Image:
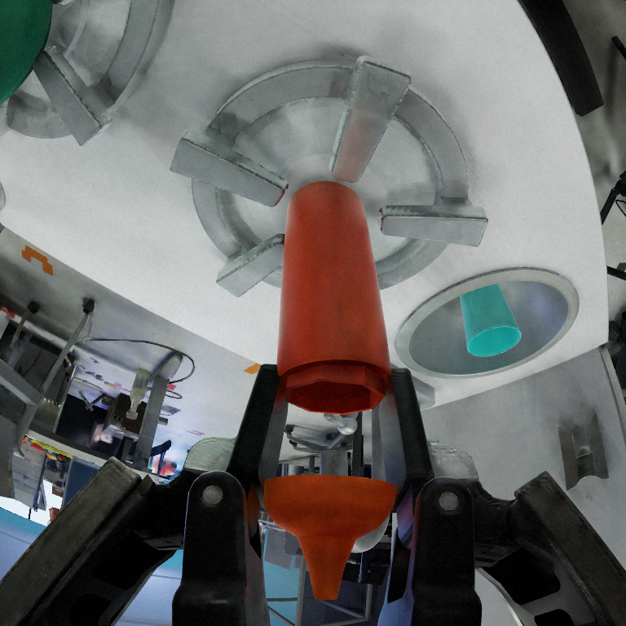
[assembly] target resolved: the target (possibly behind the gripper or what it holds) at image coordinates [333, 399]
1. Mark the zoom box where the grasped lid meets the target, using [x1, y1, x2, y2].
[190, 256, 560, 626]
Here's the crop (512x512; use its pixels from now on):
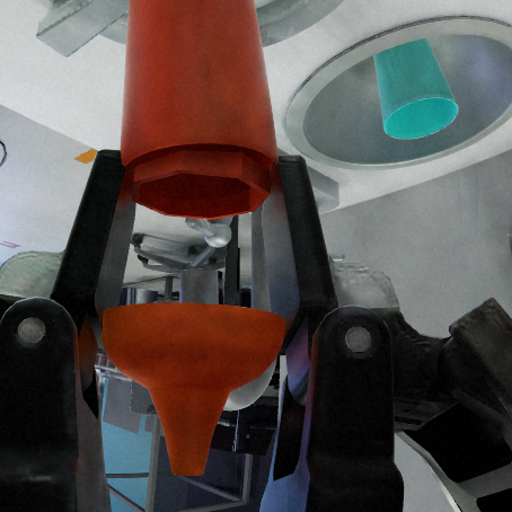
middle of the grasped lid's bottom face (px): [192, 325]
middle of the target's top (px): [199, 198]
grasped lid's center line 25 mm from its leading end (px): [181, 452]
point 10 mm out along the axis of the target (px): [197, 244]
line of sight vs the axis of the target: 70 degrees
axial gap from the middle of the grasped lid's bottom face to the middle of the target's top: 2.64 cm
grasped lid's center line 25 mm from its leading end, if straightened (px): [184, 450]
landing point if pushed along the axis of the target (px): [198, 198]
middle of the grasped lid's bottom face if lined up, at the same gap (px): [192, 325]
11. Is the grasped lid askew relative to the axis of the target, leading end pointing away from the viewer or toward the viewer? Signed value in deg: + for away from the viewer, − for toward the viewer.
10
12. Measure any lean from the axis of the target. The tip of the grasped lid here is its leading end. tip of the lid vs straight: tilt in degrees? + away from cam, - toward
+10°
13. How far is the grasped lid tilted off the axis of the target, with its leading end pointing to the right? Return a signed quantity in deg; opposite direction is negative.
1
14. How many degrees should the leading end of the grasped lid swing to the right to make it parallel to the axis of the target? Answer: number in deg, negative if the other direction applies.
-1
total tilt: 10 degrees
